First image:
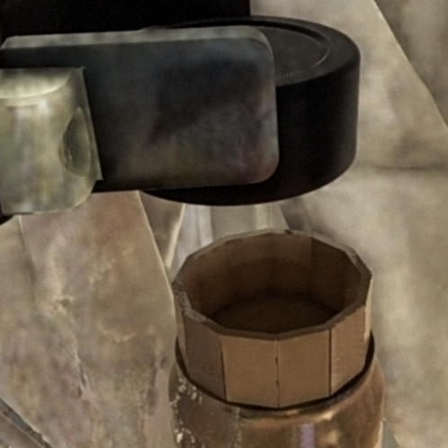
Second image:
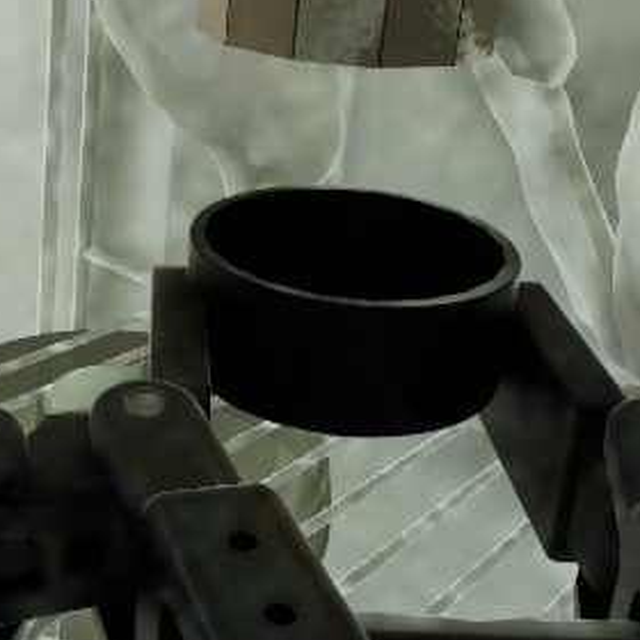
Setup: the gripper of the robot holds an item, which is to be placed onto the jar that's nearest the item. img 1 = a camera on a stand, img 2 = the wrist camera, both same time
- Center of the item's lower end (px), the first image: (233, 149)
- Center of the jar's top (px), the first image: (271, 277)
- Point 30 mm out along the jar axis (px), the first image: (267, 136)
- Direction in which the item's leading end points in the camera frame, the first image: [0.03, 0.86, 0.52]
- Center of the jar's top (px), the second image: (343, 36)
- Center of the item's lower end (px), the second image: (352, 238)
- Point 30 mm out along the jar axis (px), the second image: (318, 244)
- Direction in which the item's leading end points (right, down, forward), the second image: [0.03, -0.93, -0.36]
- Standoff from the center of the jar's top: 26 mm
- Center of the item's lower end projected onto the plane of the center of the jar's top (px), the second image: (376, 47)
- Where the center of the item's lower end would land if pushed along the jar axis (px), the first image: (240, 270)
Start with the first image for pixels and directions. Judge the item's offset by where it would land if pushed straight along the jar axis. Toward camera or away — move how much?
3 mm toward the camera.
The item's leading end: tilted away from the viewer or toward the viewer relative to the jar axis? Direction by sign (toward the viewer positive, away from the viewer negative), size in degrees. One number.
1
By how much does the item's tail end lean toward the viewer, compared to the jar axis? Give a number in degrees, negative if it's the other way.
-1
